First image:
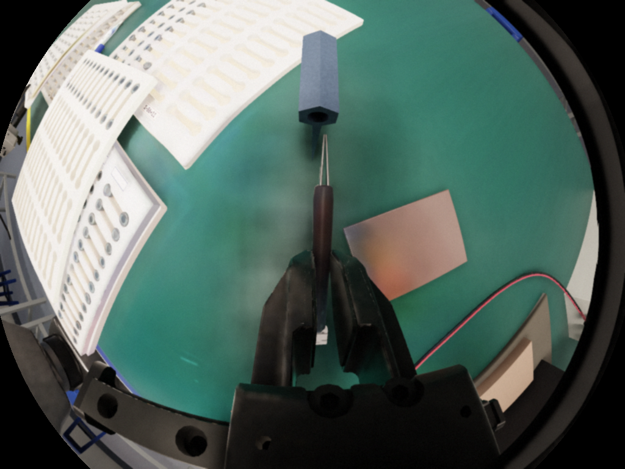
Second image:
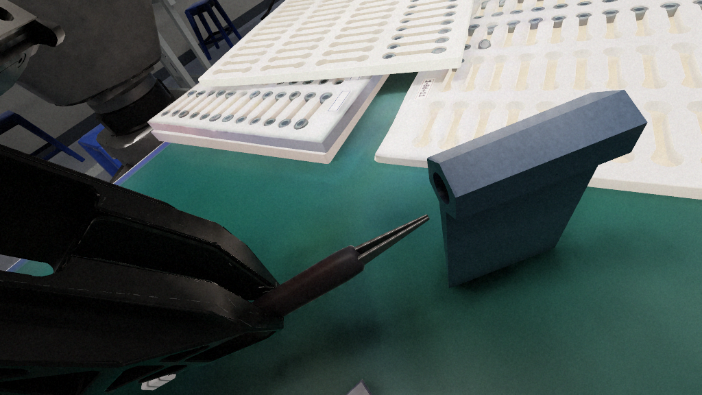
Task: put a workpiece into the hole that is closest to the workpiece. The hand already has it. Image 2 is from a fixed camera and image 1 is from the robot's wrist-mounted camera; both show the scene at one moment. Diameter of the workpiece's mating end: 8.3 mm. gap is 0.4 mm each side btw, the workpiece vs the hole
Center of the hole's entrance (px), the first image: [318, 117]
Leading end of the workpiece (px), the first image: [325, 134]
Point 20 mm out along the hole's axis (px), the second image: [370, 216]
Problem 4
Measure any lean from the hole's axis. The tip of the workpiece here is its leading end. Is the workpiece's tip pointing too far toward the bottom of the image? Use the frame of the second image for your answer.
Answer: No
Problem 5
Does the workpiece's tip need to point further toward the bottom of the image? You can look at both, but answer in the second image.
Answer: Yes
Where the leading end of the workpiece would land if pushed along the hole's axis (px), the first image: [325, 123]
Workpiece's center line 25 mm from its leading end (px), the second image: [351, 260]
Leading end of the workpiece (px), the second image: [428, 216]
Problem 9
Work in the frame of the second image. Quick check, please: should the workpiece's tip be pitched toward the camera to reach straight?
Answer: No
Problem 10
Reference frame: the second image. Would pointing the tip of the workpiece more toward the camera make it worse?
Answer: Yes
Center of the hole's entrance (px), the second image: [441, 188]
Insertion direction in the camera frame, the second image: [0.93, -0.37, -0.03]
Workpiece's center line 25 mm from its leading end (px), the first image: [323, 191]
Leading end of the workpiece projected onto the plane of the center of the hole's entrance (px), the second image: [447, 208]
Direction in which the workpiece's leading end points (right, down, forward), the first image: [0.02, -0.96, -0.26]
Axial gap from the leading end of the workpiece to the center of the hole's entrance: 5.5 mm
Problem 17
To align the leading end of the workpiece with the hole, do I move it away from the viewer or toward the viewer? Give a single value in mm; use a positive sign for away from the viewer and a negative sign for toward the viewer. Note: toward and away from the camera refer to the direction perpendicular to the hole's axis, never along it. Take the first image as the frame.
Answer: -5.2
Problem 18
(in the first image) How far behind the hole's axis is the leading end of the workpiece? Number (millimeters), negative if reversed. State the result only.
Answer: 5.2
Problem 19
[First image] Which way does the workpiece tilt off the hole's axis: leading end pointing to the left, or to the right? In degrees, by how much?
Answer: 1 deg right
